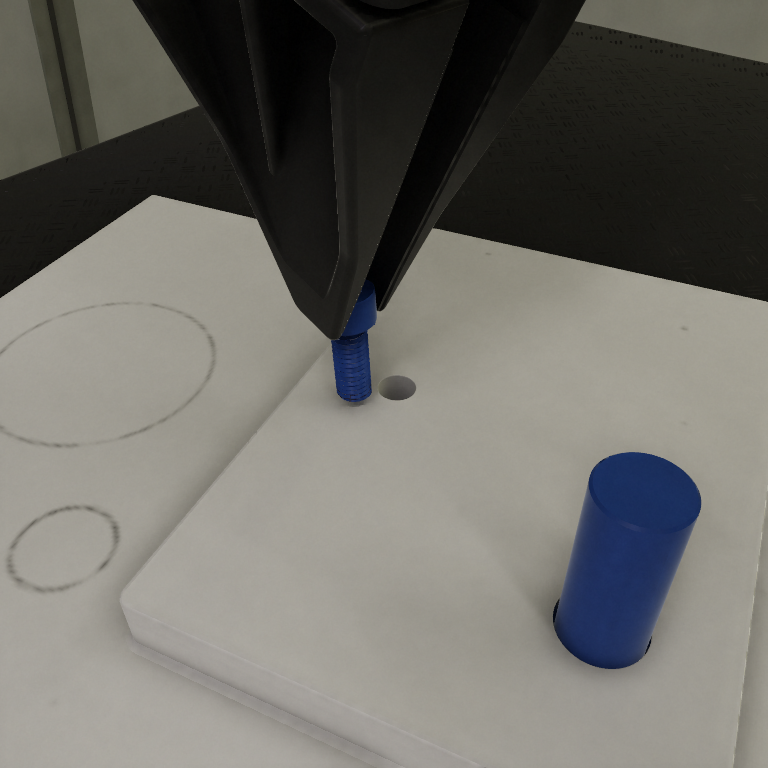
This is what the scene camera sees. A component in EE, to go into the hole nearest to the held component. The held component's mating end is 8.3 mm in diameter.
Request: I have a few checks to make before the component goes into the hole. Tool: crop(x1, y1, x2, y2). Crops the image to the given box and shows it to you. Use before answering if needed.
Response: crop(240, 310, 430, 500)
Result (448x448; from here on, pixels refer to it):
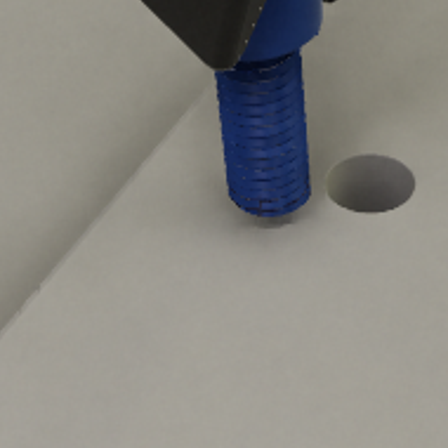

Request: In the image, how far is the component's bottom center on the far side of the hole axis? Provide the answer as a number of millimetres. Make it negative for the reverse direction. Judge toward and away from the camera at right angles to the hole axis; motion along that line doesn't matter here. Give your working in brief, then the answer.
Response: Bottom at (269, 191), hole at (369, 182)
Gap along the axis ≈ 2.1 mm
Pushed straight in, it lands at (270, 206)
Its miss has a component of 23.1 px nearer to the camera
Scale that way ≈ 6.54 px/mm
Offset = 23.1 / 6.54 = 3.5 mm
=> -3.5

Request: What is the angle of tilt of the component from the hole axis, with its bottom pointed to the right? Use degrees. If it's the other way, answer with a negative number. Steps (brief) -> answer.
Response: Bottom at (269, 191)
10 mm back along its center line: (261, 111)
If it were straight, that would be at (266, 112)
The difference has a component of 5.2 px to the left
At about 10.48 px/mm, that's 5.2 / 10.48 = 0.5 mm
Its rear end leans asin(0.5 / 10) = 3° that way, so its bottom points to the right
=> 3

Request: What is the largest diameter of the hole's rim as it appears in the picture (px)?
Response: 89

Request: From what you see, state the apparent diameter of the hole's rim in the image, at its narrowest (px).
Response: 57

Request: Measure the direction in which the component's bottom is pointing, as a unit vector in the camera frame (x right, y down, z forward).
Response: [0.06, 0.77, 0.63]
